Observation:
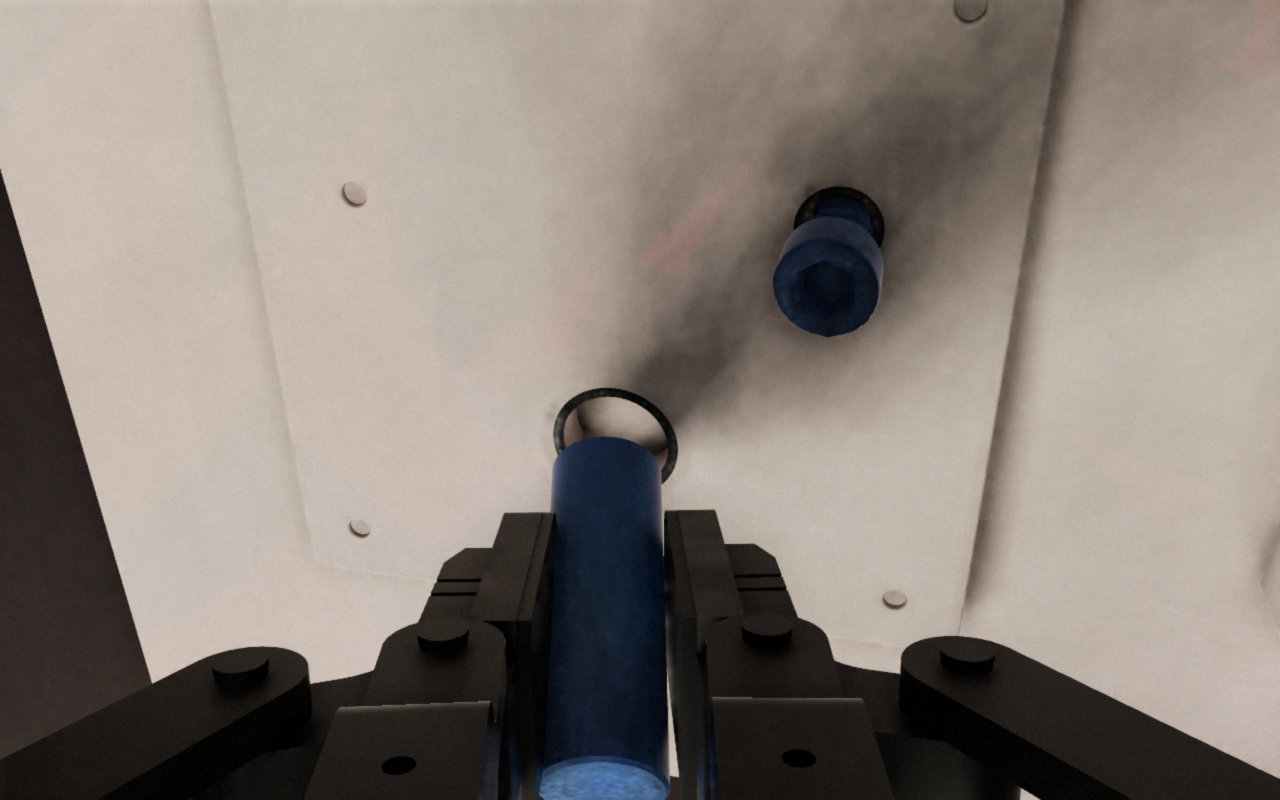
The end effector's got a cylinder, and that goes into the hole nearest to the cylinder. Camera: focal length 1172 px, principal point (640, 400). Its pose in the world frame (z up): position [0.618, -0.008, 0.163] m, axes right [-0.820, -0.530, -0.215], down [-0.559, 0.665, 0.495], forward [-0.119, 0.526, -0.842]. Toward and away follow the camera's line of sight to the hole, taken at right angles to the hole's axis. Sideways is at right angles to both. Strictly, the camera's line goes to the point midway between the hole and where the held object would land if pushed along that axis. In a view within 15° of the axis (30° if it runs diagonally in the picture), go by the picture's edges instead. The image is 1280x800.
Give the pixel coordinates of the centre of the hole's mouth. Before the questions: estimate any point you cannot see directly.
(615, 443)
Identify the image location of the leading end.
(606, 470)
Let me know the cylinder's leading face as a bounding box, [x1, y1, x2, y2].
[552, 434, 661, 503]
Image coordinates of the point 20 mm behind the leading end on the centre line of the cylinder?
(605, 583)
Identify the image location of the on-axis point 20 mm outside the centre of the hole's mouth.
(581, 518)
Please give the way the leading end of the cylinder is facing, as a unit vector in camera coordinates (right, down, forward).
[-0.01, -0.72, 0.69]
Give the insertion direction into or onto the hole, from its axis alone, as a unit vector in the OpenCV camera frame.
[0.22, -0.49, 0.84]
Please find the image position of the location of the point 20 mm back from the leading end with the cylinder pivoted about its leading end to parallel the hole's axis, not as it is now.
(570, 552)
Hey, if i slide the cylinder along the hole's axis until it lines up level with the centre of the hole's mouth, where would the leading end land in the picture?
(622, 435)
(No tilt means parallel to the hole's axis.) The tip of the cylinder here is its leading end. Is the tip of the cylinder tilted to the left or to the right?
The tip is tilted to the left.
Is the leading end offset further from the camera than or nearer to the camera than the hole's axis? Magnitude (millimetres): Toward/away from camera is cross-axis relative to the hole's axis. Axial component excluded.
nearer, 1.9 mm
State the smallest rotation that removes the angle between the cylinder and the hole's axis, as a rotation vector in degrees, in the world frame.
[7, 19, 0]
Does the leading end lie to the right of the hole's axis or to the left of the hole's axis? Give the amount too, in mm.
right, 0.5 mm
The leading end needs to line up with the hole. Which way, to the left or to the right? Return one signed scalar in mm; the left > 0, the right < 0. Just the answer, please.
+0.5
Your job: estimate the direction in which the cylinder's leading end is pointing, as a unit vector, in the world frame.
[0.33, -0.11, -0.94]
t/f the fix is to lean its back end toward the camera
true
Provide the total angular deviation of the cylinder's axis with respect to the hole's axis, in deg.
20.5°
